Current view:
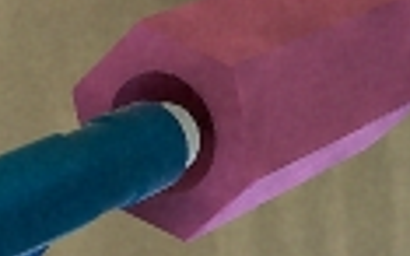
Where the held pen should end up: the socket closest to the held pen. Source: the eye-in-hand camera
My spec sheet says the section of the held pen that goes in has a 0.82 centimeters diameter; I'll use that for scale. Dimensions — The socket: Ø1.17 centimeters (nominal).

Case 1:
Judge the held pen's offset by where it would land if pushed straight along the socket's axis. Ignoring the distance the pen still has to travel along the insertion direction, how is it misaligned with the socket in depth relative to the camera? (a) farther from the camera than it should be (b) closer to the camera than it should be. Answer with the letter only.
b
